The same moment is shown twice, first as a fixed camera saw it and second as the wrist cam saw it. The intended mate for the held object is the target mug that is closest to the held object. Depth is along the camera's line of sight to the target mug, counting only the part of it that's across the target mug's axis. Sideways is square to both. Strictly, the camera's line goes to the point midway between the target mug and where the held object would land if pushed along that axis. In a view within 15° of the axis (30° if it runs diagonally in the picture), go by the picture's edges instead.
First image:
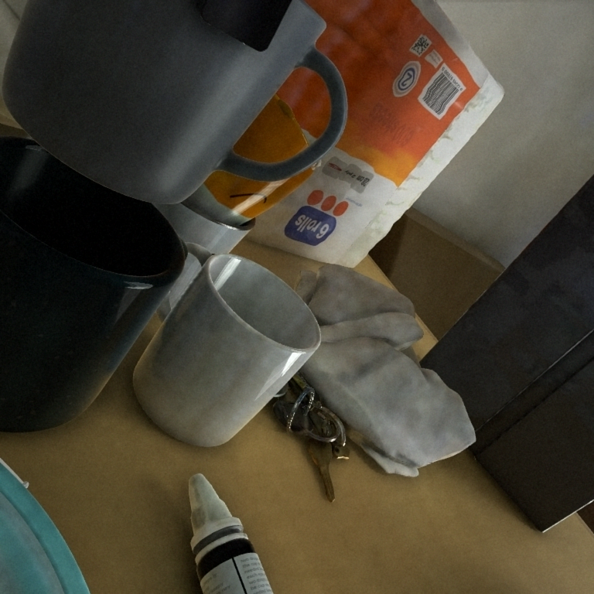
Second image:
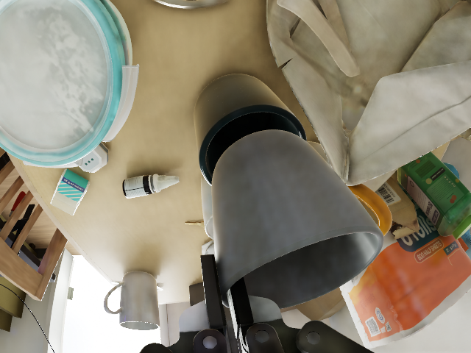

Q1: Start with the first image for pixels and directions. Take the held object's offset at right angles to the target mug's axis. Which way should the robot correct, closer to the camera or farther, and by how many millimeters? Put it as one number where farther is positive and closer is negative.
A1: +4.4 mm
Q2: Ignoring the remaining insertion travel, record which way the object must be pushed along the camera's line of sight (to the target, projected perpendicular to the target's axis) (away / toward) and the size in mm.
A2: Away, 4.4 mm
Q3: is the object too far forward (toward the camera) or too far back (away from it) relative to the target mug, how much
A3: too far forward, 4.4 mm
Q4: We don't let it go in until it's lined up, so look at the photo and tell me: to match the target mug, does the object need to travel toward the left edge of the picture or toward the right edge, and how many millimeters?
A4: Toward the right edge, 6.5 mm
